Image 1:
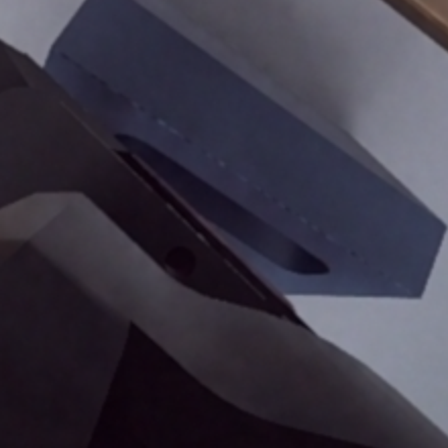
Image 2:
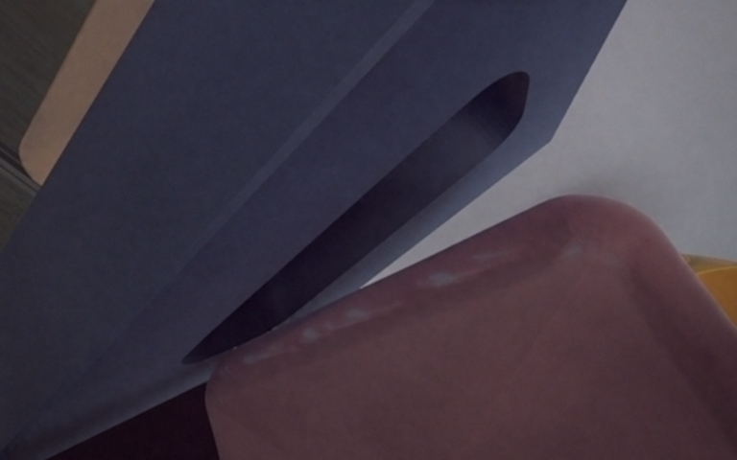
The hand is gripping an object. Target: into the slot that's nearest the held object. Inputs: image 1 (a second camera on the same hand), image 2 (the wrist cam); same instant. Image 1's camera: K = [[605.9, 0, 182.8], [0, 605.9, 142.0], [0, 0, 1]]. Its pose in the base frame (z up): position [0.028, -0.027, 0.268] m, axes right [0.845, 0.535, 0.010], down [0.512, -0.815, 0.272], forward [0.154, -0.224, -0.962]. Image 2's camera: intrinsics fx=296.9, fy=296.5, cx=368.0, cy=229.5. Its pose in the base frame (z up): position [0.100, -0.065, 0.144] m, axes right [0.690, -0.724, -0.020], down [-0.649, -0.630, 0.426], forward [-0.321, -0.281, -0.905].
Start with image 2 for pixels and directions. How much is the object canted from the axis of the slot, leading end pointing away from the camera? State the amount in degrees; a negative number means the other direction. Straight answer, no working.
0
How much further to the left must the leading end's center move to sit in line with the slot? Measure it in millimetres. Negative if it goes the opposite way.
0
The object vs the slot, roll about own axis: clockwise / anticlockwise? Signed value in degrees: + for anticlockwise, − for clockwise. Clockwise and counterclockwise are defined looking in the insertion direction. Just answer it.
2
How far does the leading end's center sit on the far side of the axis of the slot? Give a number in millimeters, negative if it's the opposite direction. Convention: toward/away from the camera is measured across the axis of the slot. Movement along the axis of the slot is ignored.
0
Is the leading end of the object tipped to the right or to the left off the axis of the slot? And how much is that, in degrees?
Right, 12 degrees
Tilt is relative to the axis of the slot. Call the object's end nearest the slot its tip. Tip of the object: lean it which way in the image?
Left
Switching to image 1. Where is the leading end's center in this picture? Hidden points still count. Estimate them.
(205, 233)
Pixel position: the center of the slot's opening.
(216, 208)
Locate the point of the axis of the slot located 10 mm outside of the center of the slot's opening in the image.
(201, 236)
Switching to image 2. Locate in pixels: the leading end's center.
(370, 287)
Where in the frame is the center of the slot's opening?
(345, 250)
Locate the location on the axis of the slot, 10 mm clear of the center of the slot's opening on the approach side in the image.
(374, 294)
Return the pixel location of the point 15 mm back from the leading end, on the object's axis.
(403, 369)
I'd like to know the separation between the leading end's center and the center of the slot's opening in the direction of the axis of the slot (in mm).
8 mm
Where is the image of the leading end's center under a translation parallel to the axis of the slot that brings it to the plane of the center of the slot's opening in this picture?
(346, 249)
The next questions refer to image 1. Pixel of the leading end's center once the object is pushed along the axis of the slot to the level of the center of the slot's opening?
(217, 209)
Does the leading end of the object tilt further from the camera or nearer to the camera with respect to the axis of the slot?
Further
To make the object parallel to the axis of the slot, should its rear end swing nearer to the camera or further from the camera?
Further
